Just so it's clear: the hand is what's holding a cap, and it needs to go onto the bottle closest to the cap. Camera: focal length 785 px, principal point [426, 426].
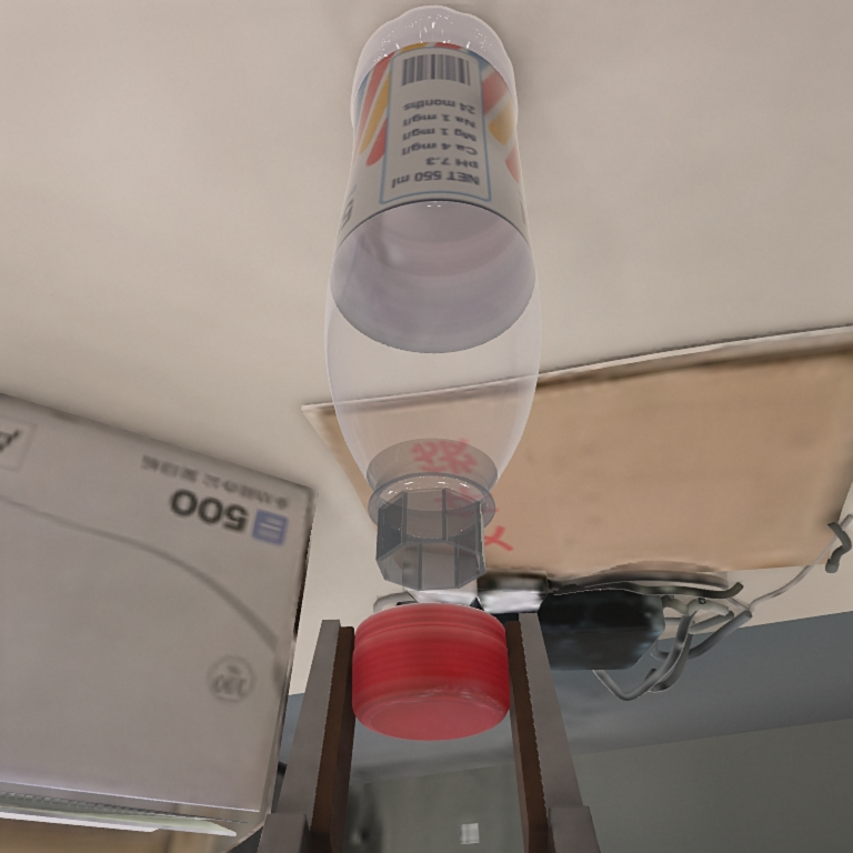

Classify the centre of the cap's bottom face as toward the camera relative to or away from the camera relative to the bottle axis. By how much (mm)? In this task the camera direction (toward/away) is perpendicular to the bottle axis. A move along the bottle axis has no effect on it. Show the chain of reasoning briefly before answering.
Leading end at [430, 634], bottle at [431, 566]
Gap along the axis ≈ 21.2 mm
Pushed straight on, it lands at [430, 545]
Its miss has a component of 21.3 px toward the camera
Scale that way ≈ 2.04 px/mm
Offset = 21.3 / 2.04 = 10.4 mm
Answer: 10.4 mm toward
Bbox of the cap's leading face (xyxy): [355, 601, 505, 661]
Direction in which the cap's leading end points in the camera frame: [-0.01, -0.79, 0.61]
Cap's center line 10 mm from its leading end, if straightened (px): [430, 680]
